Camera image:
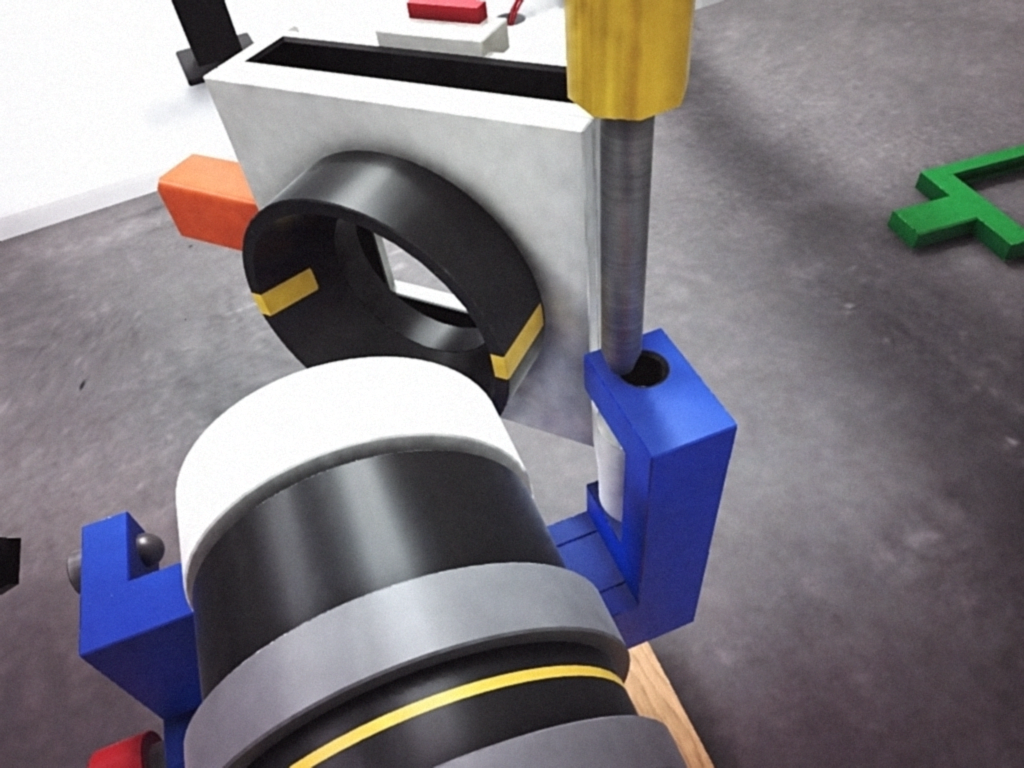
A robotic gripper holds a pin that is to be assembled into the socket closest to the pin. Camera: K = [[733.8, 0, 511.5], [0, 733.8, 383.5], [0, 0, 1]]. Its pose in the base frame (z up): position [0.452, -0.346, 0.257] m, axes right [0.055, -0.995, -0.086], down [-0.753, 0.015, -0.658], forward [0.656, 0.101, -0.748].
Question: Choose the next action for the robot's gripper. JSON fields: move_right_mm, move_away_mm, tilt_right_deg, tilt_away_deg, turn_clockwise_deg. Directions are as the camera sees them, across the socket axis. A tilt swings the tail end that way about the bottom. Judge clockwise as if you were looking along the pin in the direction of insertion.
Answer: {"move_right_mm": 3.9, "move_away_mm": 0.9, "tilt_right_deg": 0, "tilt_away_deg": 0, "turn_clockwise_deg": 0}
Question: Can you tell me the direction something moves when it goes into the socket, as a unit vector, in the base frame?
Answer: [0.00, 0.00, -1.00]
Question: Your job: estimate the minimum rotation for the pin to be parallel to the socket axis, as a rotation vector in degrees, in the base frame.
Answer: [0, 0, 0]
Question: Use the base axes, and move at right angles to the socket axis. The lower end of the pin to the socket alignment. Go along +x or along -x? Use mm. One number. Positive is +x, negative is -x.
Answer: 0.5
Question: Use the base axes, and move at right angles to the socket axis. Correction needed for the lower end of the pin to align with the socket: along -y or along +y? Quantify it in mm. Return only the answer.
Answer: -y, 4.0 mm
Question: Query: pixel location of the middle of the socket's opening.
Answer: [643, 368]
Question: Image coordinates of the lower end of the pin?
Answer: [620, 367]
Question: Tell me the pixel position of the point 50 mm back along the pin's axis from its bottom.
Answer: [627, 99]
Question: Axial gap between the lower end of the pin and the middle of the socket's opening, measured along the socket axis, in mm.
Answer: 1.0 mm
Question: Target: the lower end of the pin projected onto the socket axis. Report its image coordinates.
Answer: [643, 364]
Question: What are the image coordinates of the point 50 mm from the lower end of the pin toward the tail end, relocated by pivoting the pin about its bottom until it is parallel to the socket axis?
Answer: [630, 99]
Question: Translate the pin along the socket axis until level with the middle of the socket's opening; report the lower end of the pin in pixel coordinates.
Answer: [620, 371]
